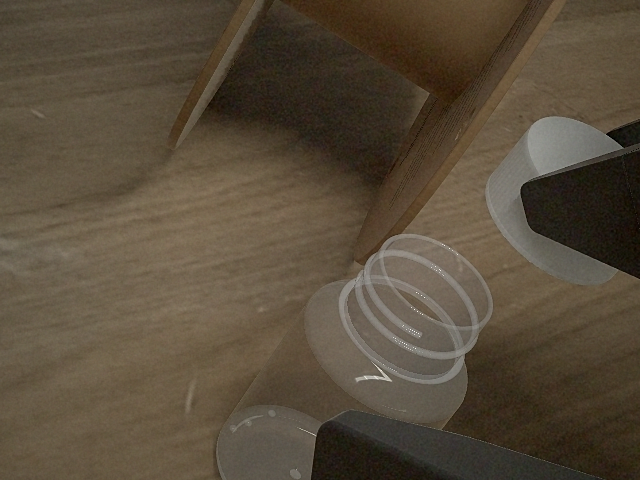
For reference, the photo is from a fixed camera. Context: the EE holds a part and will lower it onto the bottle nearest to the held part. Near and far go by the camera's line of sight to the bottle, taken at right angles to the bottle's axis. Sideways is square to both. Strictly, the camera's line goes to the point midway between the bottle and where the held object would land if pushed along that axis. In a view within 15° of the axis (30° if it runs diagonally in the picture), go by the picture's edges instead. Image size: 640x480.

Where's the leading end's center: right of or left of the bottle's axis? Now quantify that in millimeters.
right, 14 mm
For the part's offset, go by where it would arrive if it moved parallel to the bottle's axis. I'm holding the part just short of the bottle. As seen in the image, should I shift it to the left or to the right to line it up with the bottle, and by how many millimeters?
To the left, 14 mm
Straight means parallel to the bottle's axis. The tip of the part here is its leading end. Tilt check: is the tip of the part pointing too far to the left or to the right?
left
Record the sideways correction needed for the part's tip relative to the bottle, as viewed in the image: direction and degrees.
Right, 2.1°
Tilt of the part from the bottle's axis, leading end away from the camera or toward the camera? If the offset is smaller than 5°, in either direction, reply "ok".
ok
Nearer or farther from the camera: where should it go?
nearer
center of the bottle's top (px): [437, 280]
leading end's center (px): [552, 225]
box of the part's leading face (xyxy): [485, 166, 618, 285]
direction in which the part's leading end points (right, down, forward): [-0.47, 0.65, 0.60]
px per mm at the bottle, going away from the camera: 2.4
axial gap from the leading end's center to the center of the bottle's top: 24 mm
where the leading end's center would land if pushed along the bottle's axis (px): [498, 295]
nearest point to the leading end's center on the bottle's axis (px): [490, 208]
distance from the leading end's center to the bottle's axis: 17 mm
